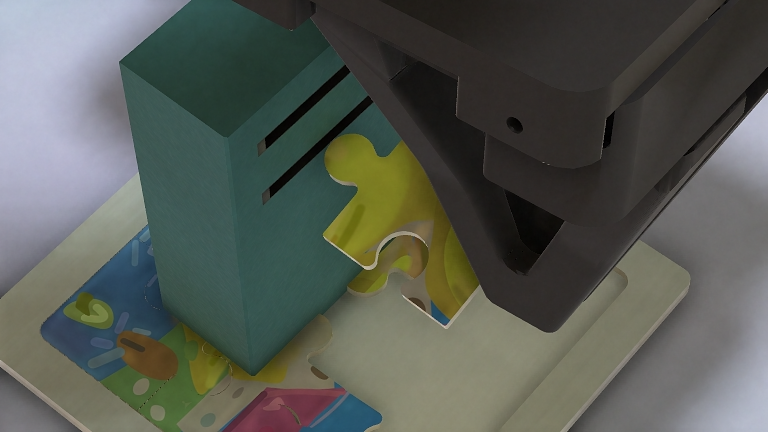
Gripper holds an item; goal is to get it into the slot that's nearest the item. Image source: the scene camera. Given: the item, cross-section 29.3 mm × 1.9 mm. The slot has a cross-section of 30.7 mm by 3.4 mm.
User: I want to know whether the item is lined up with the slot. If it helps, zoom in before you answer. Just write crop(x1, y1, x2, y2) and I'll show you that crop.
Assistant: crop(220, 0, 500, 280)
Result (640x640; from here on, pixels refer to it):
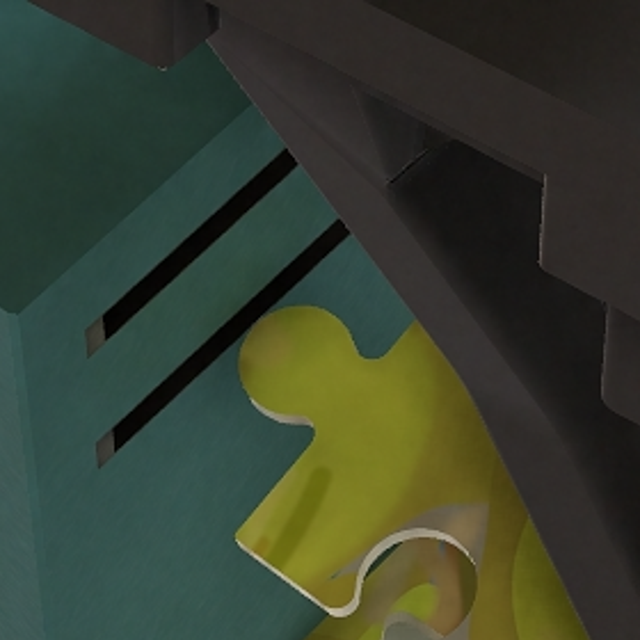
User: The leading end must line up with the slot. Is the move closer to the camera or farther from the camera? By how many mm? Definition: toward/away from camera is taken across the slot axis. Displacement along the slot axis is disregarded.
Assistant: Closer, 0.6 mm
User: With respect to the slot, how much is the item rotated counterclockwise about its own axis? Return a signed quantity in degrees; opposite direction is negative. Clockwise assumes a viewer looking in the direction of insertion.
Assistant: 16
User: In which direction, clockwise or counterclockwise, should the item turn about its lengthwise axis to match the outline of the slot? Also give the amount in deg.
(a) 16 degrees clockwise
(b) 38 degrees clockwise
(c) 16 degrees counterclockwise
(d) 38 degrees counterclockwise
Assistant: a
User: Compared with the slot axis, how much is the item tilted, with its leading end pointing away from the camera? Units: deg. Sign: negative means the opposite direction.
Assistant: 0
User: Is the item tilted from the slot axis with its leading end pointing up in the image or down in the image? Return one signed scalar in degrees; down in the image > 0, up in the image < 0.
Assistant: -1
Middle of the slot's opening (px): (241, 321)
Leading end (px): (254, 332)
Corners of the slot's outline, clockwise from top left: (112, 428), (365, 194), (365, 219), (114, 453)
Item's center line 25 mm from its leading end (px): (491, 503)
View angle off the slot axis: 66 degrees
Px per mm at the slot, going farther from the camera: 5.0
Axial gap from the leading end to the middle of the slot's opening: 1.2 mm
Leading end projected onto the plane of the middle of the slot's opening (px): (243, 324)
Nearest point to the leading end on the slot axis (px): (252, 329)
